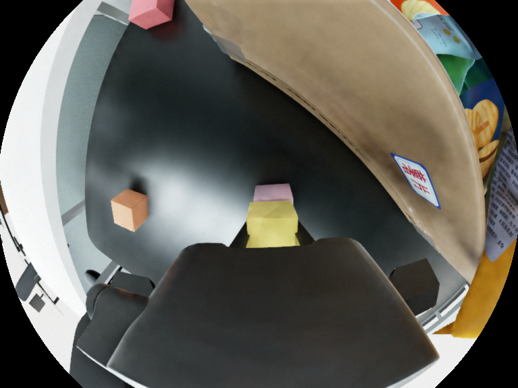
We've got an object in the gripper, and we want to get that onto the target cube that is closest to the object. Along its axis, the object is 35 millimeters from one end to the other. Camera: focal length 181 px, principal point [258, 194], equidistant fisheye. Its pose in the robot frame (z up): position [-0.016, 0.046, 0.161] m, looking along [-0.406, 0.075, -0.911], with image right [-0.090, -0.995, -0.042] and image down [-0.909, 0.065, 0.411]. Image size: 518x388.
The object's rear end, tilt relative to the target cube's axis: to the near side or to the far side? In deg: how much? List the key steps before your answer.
Leading end at [271, 219]
30 mm back along its center line: [272, 236]
If it were straight, that would be at [272, 241]
The difference has a component of 4.7 px to the near side
At about 1.06 px/mm, that's 4.7 / 1.06 = 4.4 mm
Its rear end leans asin(4.4 / 30) = 8° that way, so its leading end points to the far side
Answer: near side, 8 degrees
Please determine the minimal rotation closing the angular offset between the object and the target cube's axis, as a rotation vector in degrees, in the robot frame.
[-1, -8, 0]
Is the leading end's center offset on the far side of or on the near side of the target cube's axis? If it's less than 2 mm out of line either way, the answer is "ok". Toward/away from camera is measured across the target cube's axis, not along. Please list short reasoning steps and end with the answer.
Leading end at [271, 219], target cube at [274, 216]
Gap along the axis ≈ 5.1 mm
Pushed straight on, it lands at [271, 216]
Its miss has a component of 0.4 px to the far side
Scale that way ≈ 0.94 px/mm
Offset = 0.4 / 0.94 = 0.4 mm
Answer: ok
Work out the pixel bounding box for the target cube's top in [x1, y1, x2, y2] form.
[253, 197, 293, 232]
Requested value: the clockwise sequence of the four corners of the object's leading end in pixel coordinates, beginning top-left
[250, 201], [291, 200], [290, 235], [252, 237]
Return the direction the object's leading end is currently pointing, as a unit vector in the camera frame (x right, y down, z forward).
[0.04, -0.27, 0.96]
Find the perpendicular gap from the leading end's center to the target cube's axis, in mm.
2.9 mm
